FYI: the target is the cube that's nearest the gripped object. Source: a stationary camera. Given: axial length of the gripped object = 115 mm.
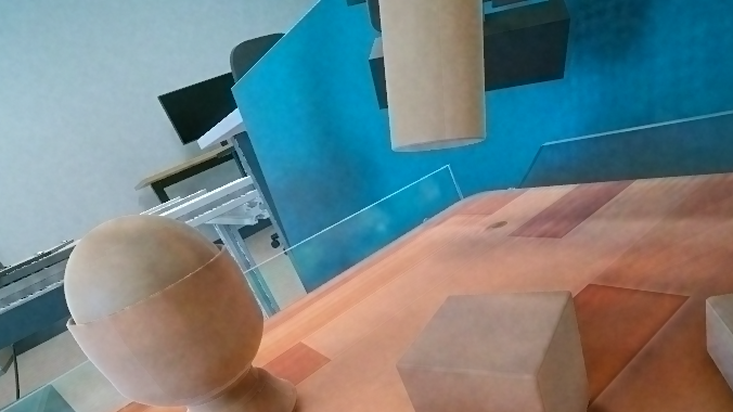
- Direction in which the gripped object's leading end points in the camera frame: [0.10, 0.95, 0.29]

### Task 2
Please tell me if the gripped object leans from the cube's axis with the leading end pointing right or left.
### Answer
Left

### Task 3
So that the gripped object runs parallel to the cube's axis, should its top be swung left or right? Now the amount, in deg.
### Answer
14° left
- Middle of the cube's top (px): x=482, y=327
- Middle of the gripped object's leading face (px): x=438, y=146

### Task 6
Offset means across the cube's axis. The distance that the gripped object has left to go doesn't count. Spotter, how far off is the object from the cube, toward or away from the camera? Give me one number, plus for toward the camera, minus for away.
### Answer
+2.0 mm

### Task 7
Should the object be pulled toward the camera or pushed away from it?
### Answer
pushed

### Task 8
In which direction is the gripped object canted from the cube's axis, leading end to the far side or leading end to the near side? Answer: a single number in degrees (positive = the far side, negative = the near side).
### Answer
-12

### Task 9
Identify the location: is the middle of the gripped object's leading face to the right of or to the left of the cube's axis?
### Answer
Right

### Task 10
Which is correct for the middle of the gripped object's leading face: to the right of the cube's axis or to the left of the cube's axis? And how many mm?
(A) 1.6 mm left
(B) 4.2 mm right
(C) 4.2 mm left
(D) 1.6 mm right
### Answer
D
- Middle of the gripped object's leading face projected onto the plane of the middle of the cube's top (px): x=491, y=330
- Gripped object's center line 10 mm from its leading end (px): x=434, y=79
